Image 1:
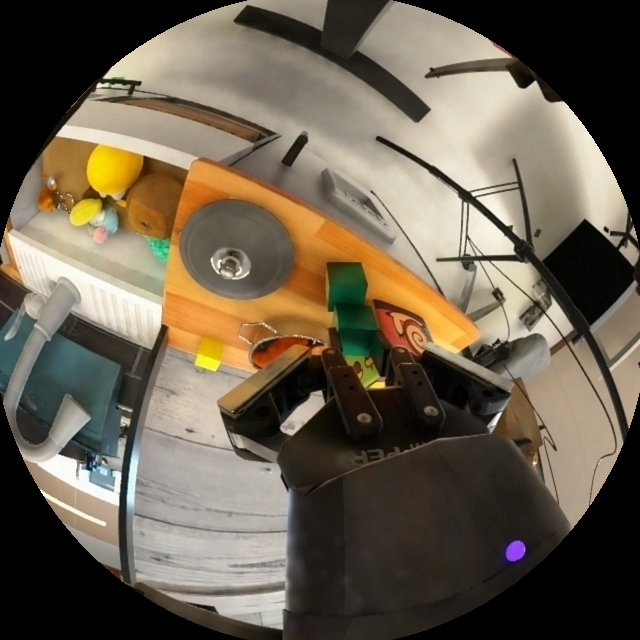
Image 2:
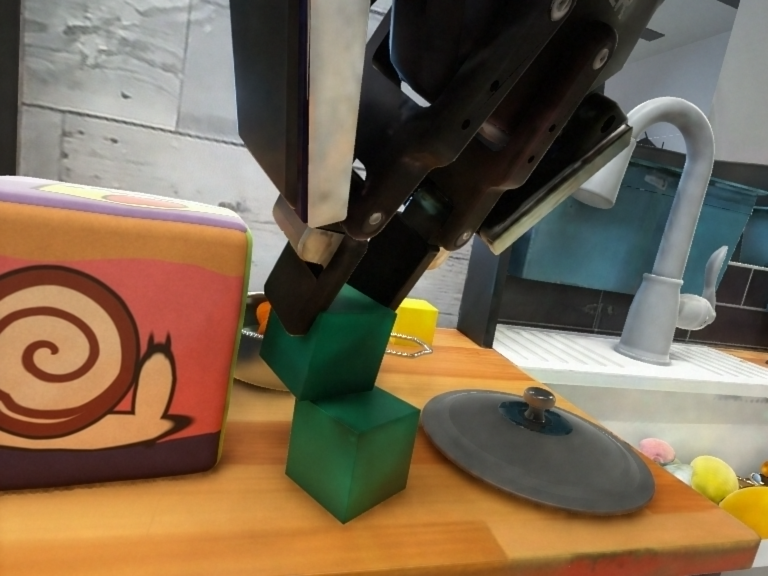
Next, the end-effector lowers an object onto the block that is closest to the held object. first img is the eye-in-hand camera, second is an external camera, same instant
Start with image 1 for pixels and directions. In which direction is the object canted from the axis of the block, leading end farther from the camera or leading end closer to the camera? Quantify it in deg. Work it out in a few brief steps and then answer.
Leading end at (349, 317)
20 mm back along its center line: (353, 334)
If it were straight, that would be at (353, 337)
The difference has a component of 2.3 px closer to the camera
At about 0.75 px/mm, that's 2.3 / 0.75 = 3.1 mm
Its back end leans asin(3.1 / 20) = 9° that way, so its leading end points farther from the camera
So: farther, 9°
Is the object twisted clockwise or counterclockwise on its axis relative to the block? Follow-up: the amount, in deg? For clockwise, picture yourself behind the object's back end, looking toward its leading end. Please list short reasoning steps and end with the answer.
Across its leading end, its midline runs from (332, 316) to (366, 319)
Matched to the block, that would run from (332, 317) to (367, 317)
So it's rolled about 7° clockwise
So: clockwise, 7°
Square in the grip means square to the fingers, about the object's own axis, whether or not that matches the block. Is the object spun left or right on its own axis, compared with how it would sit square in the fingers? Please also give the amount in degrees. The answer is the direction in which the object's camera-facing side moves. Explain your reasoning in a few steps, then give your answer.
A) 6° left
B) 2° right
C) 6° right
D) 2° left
Across its leading end, its midline runs from (332, 316) to (366, 319)
Square in the fingers, that would run from (332, 317) to (367, 317)
So it's rolled about 6° right
So: C
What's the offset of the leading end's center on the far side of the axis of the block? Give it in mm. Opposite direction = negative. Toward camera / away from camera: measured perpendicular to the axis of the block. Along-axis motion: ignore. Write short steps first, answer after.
Image 1: leading end at (349, 317), block at (347, 299)
Image 2: leading end at (315, 373), block at (359, 400)
Let g be the gap along the axis, d the offset away from image 1's camera, and s the offset to the right in image 1
s ≈ -0.3 mm
In image 1 it looks 15.5 mm out along the axis: 0.71 g + 0.7 d = 15.5
In image 2 it looks -16.4 mm across the axis (right is positive): -0.88 d - 0.48 s = -16.4
Solving: g = 3.3 mm, d = 18.8 mm
So: 18.8
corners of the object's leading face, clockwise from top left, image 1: (335, 302), (371, 305), (362, 331), (329, 329)
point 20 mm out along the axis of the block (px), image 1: (350, 318)
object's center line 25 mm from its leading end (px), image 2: (334, 306)
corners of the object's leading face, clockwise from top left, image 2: (258, 355), (328, 350), (372, 391), (298, 402)
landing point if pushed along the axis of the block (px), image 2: (314, 381)
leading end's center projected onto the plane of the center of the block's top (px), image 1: (349, 314)
